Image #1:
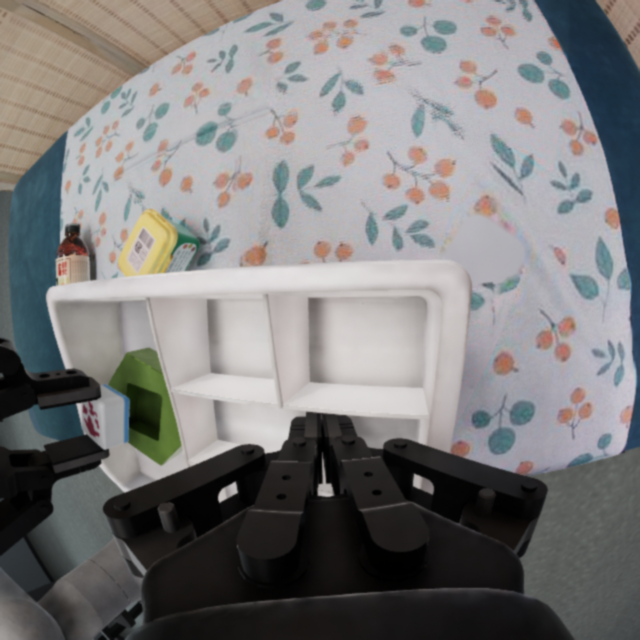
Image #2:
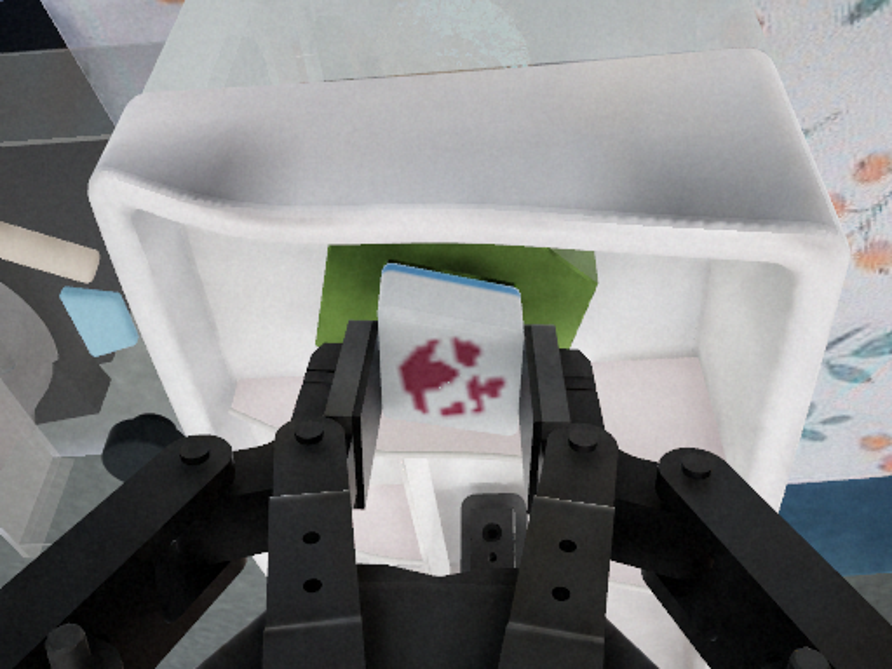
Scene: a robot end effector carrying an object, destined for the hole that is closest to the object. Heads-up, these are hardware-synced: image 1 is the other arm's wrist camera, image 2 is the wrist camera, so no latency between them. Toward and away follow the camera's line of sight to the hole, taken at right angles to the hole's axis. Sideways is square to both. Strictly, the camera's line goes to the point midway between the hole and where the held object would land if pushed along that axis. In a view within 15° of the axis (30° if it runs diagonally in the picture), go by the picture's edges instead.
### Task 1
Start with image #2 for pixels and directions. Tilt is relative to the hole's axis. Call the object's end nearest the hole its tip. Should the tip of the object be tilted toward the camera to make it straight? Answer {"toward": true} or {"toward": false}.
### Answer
{"toward": true}
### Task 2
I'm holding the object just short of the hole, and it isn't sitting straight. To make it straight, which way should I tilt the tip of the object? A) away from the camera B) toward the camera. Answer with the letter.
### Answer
B
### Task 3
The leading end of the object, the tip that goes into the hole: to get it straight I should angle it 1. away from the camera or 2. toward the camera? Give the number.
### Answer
2
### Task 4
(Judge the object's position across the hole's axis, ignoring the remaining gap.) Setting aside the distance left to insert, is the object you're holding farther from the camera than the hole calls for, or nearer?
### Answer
Nearer
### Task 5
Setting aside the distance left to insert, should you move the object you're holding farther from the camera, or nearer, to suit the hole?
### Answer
Farther
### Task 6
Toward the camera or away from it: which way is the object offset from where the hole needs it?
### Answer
Toward
